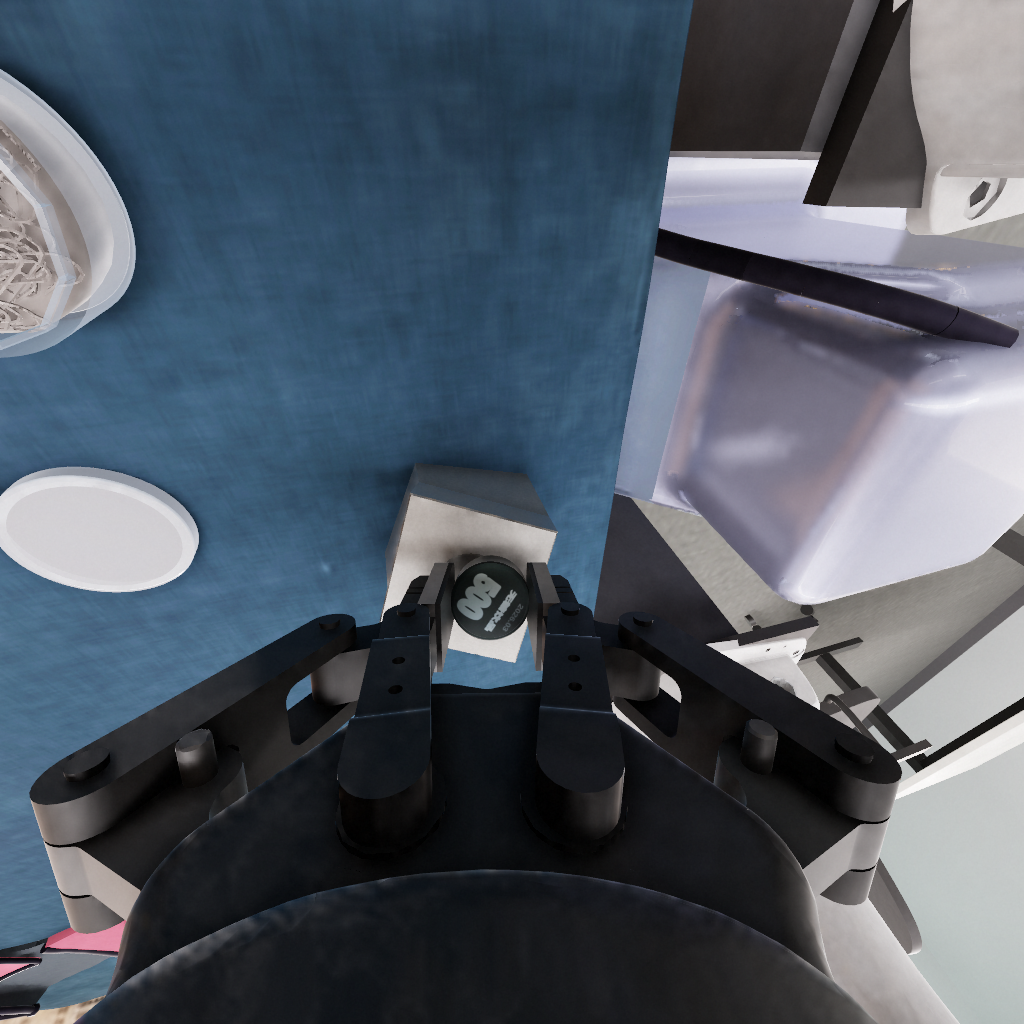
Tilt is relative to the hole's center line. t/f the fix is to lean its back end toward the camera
false

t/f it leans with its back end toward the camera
true

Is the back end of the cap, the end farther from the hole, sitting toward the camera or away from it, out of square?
Toward the camera

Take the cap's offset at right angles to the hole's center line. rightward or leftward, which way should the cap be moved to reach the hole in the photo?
leftward

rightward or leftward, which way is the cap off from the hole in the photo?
rightward

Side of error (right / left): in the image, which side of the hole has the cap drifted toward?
Right
